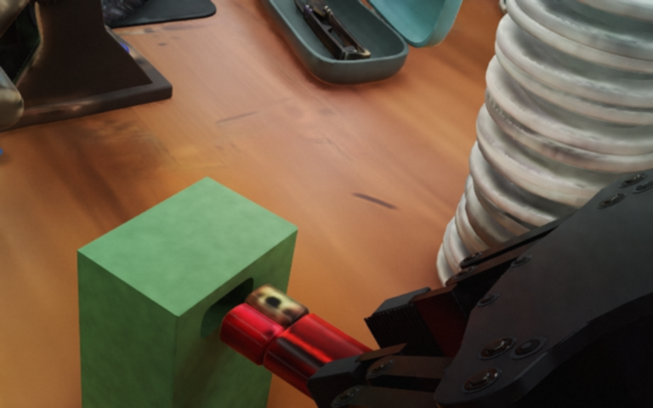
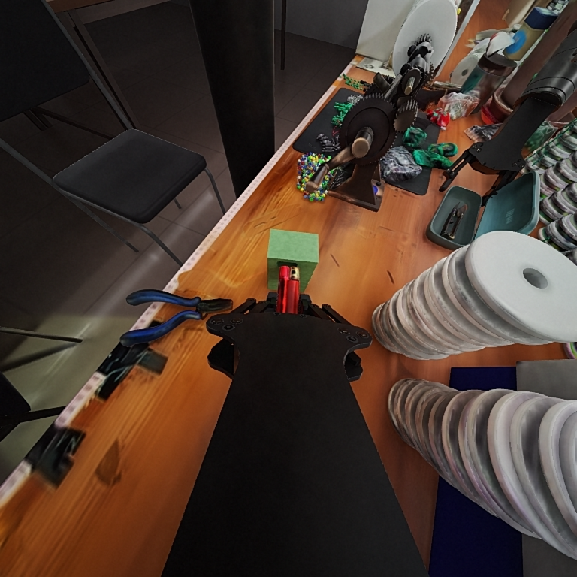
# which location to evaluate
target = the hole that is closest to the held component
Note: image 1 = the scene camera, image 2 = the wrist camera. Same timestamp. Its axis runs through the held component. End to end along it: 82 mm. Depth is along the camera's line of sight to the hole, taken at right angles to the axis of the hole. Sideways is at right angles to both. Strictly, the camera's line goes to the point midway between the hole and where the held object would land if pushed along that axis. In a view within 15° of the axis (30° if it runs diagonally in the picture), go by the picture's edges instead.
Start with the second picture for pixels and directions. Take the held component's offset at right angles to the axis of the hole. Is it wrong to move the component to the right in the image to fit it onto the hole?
Yes
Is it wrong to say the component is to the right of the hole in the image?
No
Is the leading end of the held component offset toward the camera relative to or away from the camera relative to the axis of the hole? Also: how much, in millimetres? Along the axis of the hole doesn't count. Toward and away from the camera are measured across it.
1.8 mm away
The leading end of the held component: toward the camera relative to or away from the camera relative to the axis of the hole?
Away
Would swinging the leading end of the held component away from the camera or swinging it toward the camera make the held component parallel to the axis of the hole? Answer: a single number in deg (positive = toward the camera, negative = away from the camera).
0
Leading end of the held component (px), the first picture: [241, 308]
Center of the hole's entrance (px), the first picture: [227, 306]
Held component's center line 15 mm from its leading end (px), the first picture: [284, 335]
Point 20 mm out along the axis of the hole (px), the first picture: [285, 343]
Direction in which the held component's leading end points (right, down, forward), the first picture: [-0.81, -0.44, 0.39]
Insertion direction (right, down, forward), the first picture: [-0.82, -0.43, 0.38]
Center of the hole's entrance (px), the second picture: [286, 265]
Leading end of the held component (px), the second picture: [289, 267]
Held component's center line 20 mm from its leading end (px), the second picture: [288, 285]
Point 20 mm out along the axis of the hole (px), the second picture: [285, 282]
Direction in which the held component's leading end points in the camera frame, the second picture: [0.07, -0.91, 0.41]
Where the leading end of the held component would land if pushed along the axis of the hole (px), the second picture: [290, 266]
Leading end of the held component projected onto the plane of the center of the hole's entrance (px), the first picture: [235, 304]
